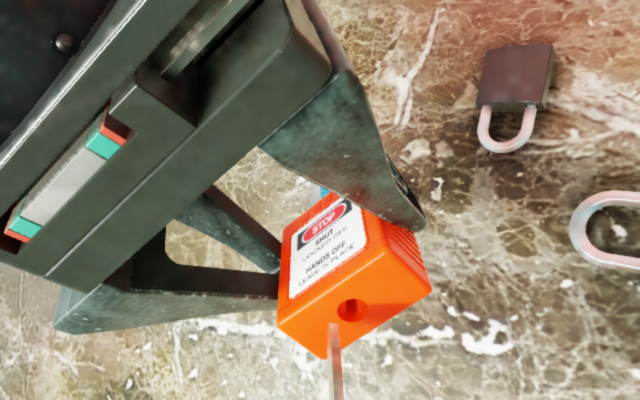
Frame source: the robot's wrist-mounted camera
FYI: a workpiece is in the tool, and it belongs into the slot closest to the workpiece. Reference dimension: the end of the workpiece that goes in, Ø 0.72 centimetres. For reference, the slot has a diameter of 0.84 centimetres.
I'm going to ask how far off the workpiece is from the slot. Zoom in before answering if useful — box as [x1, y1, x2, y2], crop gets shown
[250, 230, 420, 400]
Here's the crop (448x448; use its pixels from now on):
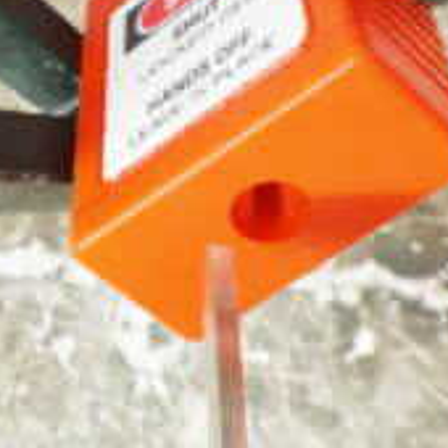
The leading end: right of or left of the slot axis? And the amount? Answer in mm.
left, 5.7 mm
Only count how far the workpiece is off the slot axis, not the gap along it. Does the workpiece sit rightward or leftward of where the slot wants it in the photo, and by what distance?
Leftward, 5.7 mm
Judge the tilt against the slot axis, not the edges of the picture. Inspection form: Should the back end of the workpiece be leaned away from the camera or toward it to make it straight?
The back end should be leaned 4° away from the camera.
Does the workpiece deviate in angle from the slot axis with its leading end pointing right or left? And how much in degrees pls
0 deg
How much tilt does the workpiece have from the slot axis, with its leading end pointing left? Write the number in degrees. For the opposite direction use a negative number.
0
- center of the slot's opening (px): (271, 212)
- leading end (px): (216, 255)
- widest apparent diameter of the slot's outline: 84 px
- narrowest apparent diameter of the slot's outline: 61 px
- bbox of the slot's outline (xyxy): [229, 181, 313, 243]
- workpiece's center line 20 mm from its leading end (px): (227, 426)
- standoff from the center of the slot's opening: 5.4 mm
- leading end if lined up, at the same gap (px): (276, 253)
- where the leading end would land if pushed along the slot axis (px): (214, 214)
